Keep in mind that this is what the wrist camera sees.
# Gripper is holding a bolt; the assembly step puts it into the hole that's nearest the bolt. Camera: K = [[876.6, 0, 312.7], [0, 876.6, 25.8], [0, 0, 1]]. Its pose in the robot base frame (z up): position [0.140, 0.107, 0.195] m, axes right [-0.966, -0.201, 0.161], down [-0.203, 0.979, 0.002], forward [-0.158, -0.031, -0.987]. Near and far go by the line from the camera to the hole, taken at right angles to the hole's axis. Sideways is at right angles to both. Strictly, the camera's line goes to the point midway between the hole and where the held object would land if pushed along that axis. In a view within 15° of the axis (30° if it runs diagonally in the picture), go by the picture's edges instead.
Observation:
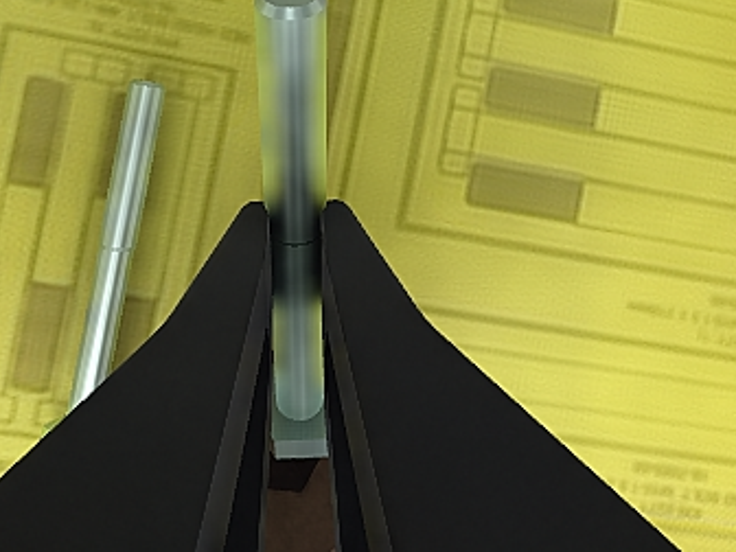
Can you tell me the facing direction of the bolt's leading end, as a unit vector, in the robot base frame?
[-0.26, 0.80, -0.54]

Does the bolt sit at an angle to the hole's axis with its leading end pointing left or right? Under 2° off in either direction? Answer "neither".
right

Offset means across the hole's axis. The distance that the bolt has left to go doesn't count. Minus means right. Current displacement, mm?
-2 mm

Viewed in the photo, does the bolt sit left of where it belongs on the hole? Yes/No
No

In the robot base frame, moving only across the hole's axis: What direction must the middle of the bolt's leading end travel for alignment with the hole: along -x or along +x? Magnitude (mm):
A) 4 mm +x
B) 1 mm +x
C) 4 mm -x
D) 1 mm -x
B

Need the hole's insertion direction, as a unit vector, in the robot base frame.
[0.00, 0.82, -0.57]

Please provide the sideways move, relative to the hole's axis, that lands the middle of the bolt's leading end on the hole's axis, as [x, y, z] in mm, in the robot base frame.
[1.3, -1.1, -1.6]

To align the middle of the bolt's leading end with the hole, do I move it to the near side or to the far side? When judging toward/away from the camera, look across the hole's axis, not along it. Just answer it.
far side

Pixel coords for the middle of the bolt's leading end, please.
(300, 419)

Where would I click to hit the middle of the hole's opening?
(275, 445)

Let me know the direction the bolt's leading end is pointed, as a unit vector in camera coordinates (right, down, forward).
[0.01, 0.83, 0.55]

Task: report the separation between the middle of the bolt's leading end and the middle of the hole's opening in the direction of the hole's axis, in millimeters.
11 mm

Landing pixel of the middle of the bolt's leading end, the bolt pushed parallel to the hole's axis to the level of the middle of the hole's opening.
(283, 457)
